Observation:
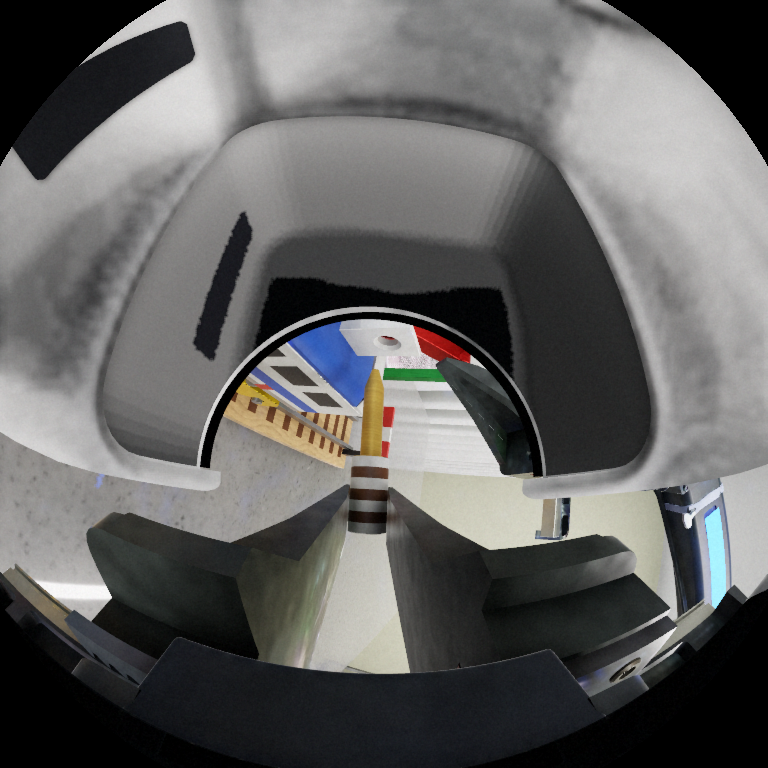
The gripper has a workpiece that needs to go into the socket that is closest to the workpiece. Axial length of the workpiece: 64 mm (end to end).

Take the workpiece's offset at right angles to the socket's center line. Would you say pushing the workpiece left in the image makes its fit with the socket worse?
Yes
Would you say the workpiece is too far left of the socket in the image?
Yes
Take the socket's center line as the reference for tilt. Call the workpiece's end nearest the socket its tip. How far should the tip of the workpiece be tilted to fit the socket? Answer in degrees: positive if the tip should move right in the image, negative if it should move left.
+8°
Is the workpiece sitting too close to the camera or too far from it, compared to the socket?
Too far
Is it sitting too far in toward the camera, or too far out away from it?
Too far out away from it
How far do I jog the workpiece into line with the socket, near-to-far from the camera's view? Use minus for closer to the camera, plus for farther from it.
-5.7 mm
